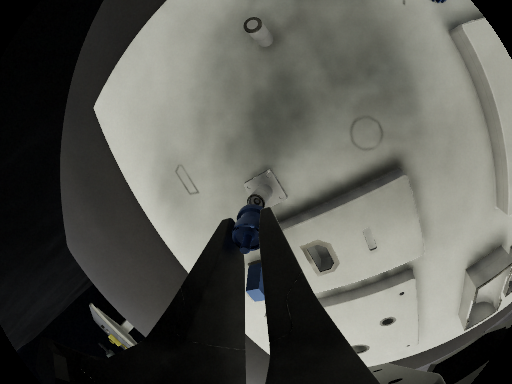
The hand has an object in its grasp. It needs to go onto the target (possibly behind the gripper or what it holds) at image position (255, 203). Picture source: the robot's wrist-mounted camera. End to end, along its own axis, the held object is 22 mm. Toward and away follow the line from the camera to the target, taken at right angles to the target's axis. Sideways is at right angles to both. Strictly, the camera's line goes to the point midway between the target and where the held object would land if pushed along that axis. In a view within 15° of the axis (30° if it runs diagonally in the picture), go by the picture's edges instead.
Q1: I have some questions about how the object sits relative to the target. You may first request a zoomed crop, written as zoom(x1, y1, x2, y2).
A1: zoom(200, 180, 300, 280)
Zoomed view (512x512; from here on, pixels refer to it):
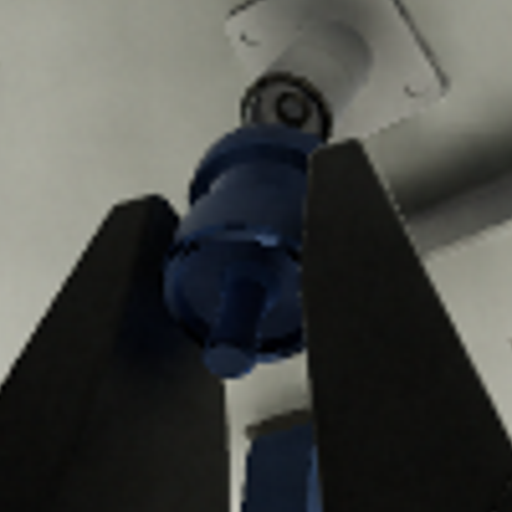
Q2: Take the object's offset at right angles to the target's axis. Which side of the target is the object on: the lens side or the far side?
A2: the far side
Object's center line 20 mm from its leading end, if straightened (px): (185, 324)
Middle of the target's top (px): (284, 120)
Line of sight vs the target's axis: 31°
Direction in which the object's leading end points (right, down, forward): [0.14, -0.41, 0.90]
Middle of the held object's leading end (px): (275, 194)
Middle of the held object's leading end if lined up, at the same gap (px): (274, 132)
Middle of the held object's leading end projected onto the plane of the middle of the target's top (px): (284, 181)
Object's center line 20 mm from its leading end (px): (233, 341)
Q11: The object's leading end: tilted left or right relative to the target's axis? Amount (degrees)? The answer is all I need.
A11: Left, 10°
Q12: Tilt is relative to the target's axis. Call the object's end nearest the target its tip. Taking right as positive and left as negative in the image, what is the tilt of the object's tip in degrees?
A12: -10°
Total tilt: 10°
